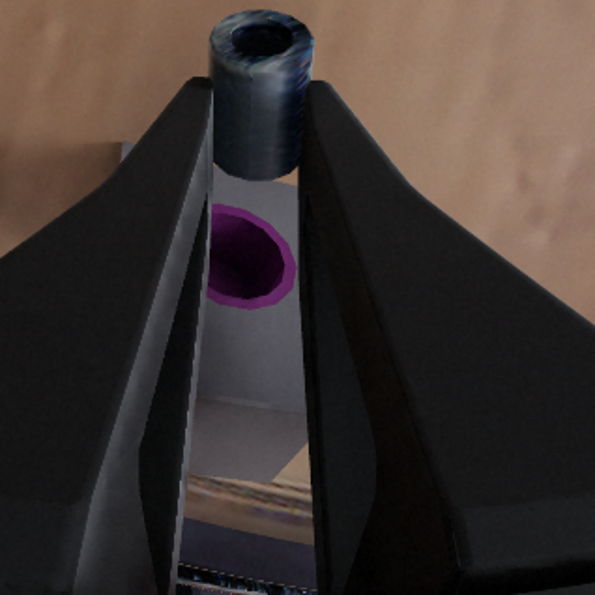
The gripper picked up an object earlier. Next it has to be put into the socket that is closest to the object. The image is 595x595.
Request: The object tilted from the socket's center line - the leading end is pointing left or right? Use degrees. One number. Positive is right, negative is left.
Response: 18
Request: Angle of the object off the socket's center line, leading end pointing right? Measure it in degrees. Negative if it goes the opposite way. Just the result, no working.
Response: 18
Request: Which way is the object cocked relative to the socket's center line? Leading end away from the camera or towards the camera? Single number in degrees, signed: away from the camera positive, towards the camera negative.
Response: 7
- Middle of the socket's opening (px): x=233, y=254
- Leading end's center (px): x=256, y=149
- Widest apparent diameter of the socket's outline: 110 px
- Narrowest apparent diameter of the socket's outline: 77 px
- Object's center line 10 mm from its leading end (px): x=259, y=92
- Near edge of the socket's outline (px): x=213, y=290
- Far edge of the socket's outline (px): x=250, y=221
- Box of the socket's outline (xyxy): [179, 212, 285, 299]
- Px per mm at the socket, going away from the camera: 4.8
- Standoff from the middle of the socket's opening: 20.1 mm
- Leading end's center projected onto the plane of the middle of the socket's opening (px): x=207, y=242
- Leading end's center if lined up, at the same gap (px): x=285, y=162
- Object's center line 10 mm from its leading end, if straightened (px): x=285, y=95
